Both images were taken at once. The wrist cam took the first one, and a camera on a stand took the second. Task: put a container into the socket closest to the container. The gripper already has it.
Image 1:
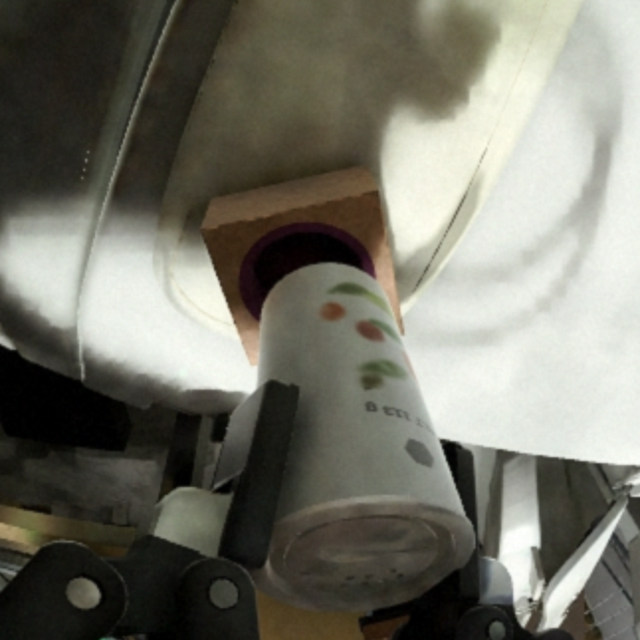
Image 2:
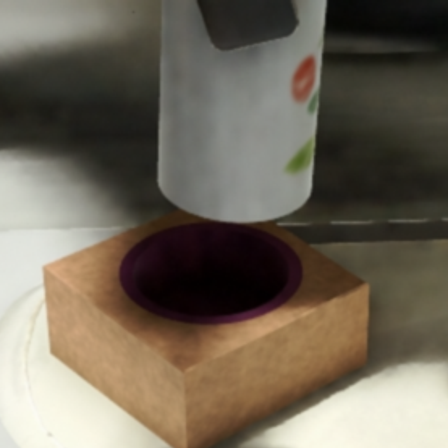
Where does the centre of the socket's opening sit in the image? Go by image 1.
[307, 284]
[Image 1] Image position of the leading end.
[326, 320]
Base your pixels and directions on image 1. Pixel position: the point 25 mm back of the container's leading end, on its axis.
[333, 369]
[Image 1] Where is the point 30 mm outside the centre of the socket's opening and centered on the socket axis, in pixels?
[310, 333]
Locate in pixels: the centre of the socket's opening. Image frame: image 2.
[211, 271]
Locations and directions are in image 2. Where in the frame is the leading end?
[234, 183]
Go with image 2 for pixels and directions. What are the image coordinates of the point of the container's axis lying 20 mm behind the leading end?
[238, 117]
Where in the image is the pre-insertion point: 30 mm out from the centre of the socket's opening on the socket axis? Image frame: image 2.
[209, 179]
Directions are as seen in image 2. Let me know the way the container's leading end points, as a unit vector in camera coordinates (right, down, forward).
[-0.12, 0.80, 0.59]
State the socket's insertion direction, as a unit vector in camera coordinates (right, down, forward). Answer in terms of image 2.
[-0.07, 0.79, 0.61]
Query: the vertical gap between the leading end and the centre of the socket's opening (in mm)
30.4
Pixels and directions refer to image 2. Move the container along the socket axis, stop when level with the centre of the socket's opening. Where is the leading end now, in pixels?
[236, 275]
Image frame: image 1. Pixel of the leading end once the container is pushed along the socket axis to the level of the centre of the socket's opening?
[321, 272]
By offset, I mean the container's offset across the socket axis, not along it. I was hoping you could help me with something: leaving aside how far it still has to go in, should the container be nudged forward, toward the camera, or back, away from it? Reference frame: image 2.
back
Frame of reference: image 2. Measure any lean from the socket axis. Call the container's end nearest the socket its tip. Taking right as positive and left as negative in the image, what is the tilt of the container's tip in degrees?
-3°
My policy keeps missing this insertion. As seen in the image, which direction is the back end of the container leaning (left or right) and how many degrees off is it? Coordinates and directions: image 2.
Right, 3 degrees
